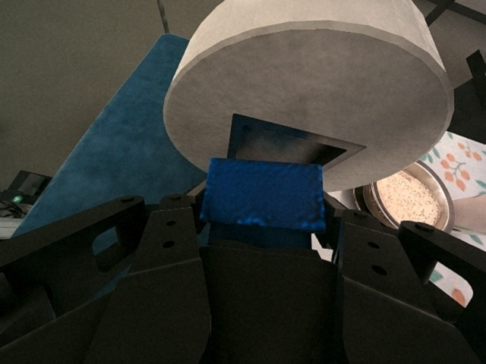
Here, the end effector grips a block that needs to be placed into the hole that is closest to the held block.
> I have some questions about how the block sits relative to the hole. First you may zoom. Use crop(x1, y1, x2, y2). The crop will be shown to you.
crop(190, 70, 480, 360)
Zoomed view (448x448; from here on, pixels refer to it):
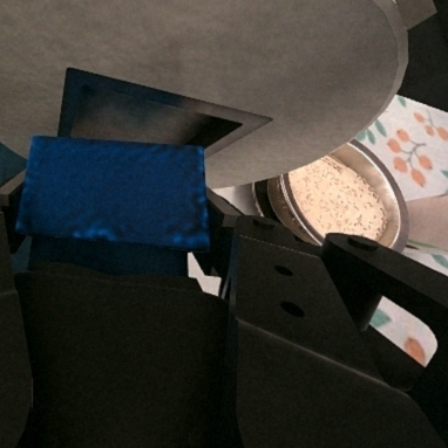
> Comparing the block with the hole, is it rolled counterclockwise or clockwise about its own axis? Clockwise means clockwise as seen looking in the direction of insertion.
Counterclockwise
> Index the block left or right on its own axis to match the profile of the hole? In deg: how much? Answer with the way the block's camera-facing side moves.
Right, 12 deg
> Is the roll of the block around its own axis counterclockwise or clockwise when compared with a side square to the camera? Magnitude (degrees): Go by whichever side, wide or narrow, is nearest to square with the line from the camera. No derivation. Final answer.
Clockwise, 2 deg
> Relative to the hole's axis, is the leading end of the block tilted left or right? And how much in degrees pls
Left, 3 deg
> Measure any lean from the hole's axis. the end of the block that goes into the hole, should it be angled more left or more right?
right
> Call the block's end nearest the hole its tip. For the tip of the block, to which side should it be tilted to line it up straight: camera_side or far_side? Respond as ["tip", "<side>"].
["tip", "far_side"]
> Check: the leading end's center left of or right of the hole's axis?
Left
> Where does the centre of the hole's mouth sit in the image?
(135, 141)
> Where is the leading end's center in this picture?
(110, 169)
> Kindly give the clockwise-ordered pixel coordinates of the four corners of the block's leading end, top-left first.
(31, 135), (204, 146), (160, 191), (57, 182)
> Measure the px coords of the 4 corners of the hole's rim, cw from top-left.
(82, 84), (244, 123), (164, 174), (65, 153)
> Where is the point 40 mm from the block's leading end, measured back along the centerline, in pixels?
(104, 254)
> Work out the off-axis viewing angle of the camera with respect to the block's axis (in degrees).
70 deg
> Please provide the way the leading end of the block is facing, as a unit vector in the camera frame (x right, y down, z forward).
[0.10, -0.94, 0.32]
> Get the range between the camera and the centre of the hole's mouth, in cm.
12.5 cm
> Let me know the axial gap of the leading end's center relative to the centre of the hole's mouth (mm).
16.1 mm
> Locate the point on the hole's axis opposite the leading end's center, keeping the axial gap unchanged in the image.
(132, 171)
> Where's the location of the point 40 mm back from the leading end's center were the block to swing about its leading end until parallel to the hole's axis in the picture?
(99, 254)
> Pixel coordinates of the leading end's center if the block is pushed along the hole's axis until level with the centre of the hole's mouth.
(114, 140)
